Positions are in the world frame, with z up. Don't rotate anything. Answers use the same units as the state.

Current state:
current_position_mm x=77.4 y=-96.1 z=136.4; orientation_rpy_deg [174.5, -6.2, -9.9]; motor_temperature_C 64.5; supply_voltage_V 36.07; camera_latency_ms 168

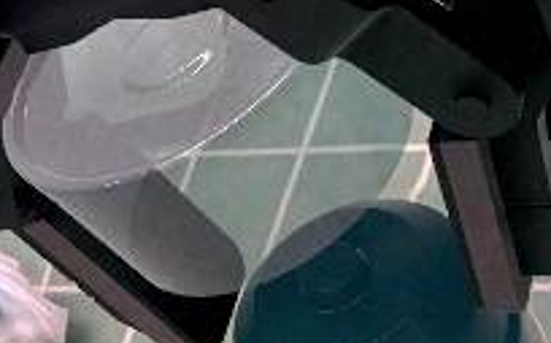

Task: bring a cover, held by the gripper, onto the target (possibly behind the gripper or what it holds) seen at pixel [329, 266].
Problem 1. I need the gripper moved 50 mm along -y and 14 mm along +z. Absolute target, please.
x=77.4 y=-146.1 z=150.4
